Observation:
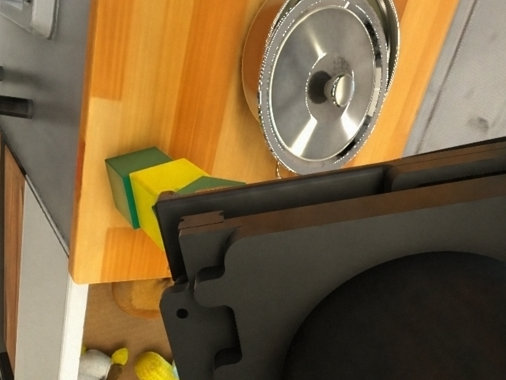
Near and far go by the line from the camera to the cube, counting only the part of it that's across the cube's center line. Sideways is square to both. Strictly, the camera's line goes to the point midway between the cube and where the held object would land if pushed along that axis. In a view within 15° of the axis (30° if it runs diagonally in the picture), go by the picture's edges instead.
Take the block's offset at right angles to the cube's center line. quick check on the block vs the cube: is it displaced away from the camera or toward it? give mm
toward the camera, 4.7 mm

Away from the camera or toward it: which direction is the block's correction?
Away from the camera.

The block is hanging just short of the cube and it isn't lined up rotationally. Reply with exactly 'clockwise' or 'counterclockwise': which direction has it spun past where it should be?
counterclockwise

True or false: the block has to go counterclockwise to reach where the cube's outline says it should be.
False.

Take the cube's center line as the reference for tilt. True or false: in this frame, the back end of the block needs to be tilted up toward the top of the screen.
False
